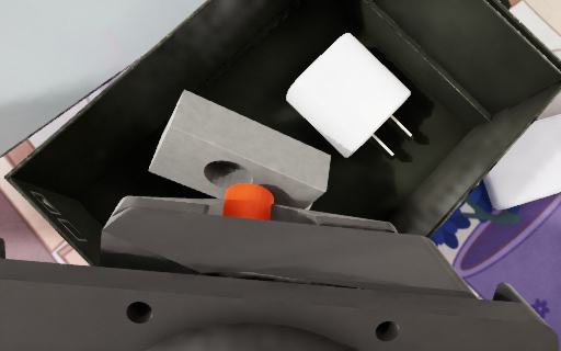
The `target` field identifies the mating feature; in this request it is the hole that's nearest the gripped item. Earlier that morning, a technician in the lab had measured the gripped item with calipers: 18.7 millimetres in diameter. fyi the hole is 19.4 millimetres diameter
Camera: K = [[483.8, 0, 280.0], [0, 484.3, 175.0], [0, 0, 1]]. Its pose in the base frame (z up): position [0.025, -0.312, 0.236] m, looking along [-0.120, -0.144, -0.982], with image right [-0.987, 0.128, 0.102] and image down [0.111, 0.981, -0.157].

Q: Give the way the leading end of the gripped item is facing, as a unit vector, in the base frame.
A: [-0.26, -0.87, -0.43]
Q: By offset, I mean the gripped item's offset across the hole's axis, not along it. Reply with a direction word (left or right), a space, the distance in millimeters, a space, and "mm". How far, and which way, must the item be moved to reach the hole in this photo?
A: left 9.8 mm
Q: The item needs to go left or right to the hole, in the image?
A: Left
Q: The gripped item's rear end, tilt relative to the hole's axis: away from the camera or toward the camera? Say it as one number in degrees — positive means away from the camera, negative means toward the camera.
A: -1
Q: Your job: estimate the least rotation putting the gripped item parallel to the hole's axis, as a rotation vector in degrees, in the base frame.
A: [0, 1, -3]
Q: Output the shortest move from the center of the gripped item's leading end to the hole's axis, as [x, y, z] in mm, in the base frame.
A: [8.9, -4.2, 2.0]
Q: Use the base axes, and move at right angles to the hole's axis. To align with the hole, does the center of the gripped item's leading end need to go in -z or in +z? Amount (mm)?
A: +z, 2.0 mm
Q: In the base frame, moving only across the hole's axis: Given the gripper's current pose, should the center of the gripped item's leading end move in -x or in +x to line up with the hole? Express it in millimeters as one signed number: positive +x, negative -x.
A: 8.9
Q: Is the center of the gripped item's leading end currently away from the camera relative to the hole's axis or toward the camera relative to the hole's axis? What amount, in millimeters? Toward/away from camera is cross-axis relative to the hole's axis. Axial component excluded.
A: away, 2.0 mm
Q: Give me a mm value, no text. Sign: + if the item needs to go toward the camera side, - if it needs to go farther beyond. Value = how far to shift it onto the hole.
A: 2.0
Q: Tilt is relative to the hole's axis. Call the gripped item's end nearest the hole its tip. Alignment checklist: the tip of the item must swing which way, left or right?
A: right
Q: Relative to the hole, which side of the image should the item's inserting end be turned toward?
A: Right
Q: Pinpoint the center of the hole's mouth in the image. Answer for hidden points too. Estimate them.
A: (228, 176)
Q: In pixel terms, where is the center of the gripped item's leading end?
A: (249, 197)
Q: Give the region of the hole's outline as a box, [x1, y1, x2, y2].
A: [203, 160, 253, 190]
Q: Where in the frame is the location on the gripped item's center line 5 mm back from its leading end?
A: (247, 208)
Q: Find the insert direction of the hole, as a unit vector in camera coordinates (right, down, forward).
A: [0.16, -0.81, 0.57]
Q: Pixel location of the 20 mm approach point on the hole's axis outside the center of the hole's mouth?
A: (216, 221)
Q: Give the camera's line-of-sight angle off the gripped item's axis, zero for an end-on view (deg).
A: 58°
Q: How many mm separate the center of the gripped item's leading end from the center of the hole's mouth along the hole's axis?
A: 5.7 mm
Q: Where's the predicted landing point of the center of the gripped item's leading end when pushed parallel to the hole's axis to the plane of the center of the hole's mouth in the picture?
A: (252, 185)
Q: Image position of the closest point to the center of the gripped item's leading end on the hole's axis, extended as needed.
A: (225, 188)
